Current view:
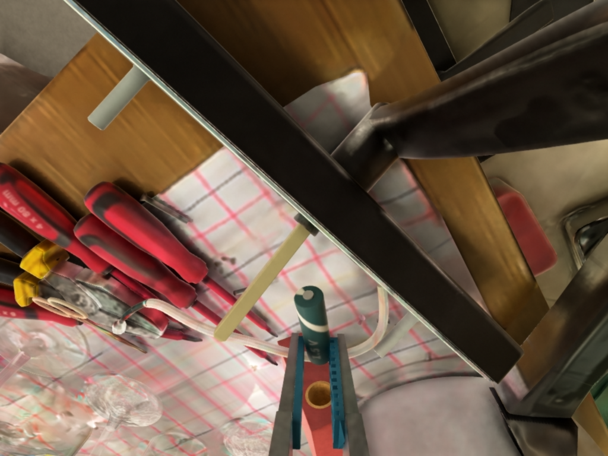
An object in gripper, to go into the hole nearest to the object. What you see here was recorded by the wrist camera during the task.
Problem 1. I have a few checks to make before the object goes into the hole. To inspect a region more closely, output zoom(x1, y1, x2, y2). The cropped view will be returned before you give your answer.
zoom(190, 226, 420, 456)
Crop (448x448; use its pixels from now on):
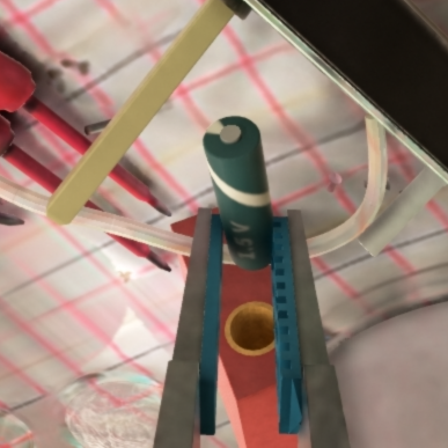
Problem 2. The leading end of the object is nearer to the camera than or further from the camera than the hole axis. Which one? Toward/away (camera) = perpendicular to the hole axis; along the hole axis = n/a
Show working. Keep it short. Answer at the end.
Leading end at (253, 248), hole at (254, 327)
Gap along the axis ≈ 35.6 mm
Pushed straight in, it lands at (268, 333)
Its miss has a component of 8.8 px nearer to the camera
Scale that way ≈ 3.01 px/mm
Offset = 8.8 / 3.01 = 2.9 mm
Answer: Nearer
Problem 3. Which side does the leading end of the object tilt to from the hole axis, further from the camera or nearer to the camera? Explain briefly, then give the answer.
If it were straight, the object would be seen about 43° from end-on
It's seen about 32° from end-on
Its rear end leans 43 - 32 = 11° nearer to the camera, so its leading end points further from the camera
Answer: Further
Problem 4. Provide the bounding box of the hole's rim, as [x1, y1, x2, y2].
[229, 306, 278, 350]
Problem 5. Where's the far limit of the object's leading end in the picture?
(249, 227)
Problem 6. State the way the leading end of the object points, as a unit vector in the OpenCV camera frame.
[0.14, 0.79, 0.60]
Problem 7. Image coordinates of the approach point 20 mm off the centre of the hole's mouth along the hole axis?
(245, 281)
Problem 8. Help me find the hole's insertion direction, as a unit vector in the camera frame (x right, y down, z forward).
[0.14, 0.88, 0.45]
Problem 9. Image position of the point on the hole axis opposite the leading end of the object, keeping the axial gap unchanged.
(238, 242)
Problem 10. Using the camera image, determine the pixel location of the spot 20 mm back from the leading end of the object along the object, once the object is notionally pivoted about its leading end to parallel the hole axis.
(244, 193)
